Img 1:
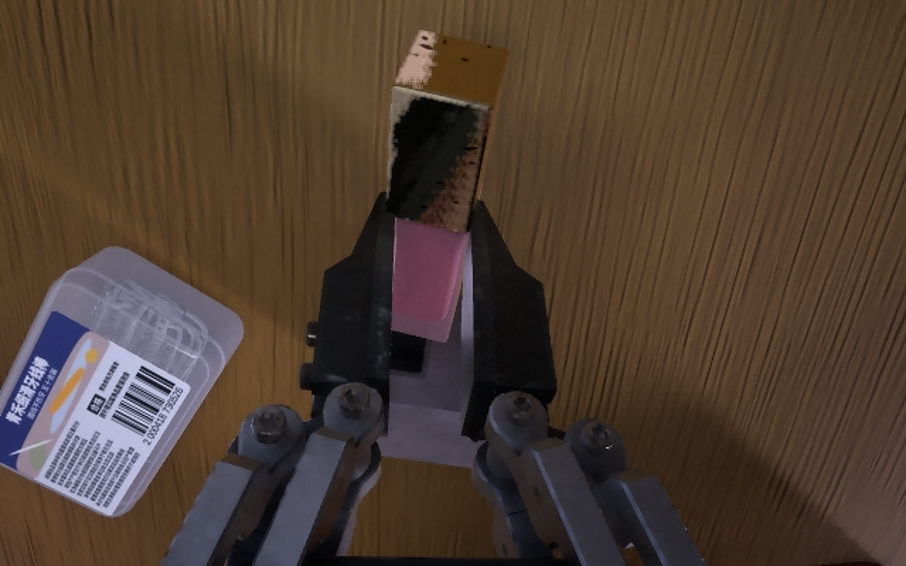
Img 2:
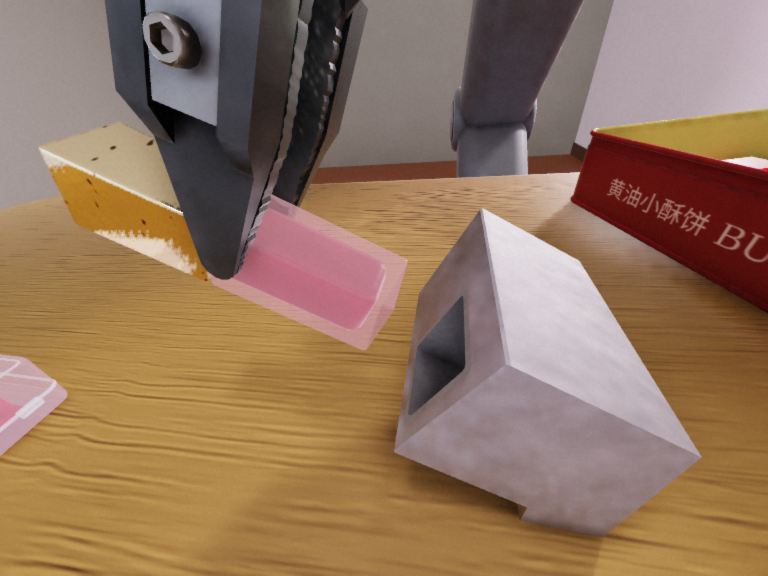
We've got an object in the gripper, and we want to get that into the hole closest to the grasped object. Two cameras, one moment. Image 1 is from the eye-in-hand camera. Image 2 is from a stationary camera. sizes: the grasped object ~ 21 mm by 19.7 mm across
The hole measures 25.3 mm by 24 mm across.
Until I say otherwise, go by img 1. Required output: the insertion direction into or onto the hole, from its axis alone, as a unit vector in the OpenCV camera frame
[-0.11, 0.60, 0.80]
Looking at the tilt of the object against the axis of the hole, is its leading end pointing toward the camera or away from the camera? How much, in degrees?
Toward, 1°
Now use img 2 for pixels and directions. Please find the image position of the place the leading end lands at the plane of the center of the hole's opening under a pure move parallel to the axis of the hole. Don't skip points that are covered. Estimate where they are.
(437, 330)
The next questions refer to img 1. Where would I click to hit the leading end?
(421, 307)
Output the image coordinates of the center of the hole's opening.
(388, 332)
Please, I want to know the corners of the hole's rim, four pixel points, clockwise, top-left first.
(357, 294), (431, 305), (421, 373), (341, 362)
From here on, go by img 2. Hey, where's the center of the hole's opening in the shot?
(435, 355)
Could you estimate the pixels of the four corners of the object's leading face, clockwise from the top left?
(409, 259), (394, 311), (365, 353), (382, 303)
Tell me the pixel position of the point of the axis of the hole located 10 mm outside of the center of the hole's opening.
(401, 339)
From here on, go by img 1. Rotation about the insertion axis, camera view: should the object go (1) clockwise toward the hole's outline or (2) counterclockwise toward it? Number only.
2
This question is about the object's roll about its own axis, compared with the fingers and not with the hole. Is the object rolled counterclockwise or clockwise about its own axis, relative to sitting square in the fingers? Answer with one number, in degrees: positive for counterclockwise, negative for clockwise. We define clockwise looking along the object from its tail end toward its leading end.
-13
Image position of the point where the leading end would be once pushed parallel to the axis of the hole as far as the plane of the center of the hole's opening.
(417, 336)
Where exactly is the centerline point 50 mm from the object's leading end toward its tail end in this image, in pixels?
(438, 181)
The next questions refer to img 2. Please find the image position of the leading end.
(387, 306)
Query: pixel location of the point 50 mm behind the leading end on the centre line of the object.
(214, 226)
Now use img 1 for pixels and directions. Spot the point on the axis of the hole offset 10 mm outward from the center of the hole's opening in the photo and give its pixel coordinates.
(389, 314)
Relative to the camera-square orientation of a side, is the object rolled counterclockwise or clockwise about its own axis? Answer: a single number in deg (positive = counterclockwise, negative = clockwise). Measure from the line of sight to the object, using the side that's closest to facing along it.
-7
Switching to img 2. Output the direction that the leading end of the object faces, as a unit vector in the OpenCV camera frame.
[0.90, 0.42, 0.10]
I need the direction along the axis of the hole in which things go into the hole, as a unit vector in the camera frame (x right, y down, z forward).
[0.89, 0.43, 0.12]
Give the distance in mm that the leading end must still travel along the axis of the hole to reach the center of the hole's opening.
15.7 mm
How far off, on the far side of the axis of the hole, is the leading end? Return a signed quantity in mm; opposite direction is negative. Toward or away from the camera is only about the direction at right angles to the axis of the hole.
6.9
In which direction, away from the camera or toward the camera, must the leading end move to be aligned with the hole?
Toward
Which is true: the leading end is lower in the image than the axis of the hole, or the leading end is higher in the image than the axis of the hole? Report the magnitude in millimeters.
Higher, 6.2 mm
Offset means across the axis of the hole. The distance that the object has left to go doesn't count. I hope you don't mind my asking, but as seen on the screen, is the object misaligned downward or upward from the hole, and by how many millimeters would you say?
Upward, 6.2 mm
